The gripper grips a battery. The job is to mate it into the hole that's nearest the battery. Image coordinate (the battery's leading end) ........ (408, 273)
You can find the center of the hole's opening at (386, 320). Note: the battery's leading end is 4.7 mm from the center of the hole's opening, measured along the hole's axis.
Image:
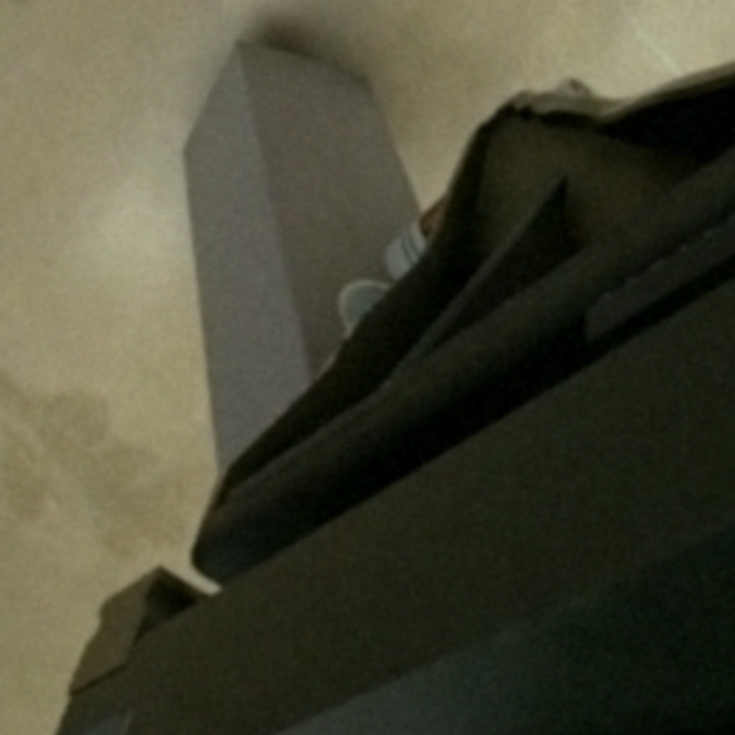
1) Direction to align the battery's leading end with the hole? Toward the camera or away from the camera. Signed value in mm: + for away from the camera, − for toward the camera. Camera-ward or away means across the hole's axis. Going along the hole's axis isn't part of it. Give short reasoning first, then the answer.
Leading end at (408, 273), hole at (386, 320)
Gap along the axis ≈ 4.7 mm
Pushed straight in, it lands at (395, 295)
Its miss has a component of 25.5 px away from the camera
Scale that way ≈ 3.86 px/mm
Offset = 25.5 / 3.86 = 6.6 mm
=> -6.6
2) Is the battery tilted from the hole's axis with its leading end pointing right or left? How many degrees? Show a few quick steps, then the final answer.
Leading end at (408, 273)
30 mm back along its center line: (534, 153)
If it were straight, that would be at (495, 127)
The difference has a component of 47.1 px right
At about 6.65 px/mm, that's 47.1 / 6.65 = 7.1 mm
Its rear end leans asin(7.1 / 30) = 14° that way, so its leading end points left
=> left, 14°
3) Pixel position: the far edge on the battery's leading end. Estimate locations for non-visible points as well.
(416, 259)
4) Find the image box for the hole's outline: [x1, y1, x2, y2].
[343, 285, 427, 358]
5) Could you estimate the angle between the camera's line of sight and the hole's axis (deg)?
54°
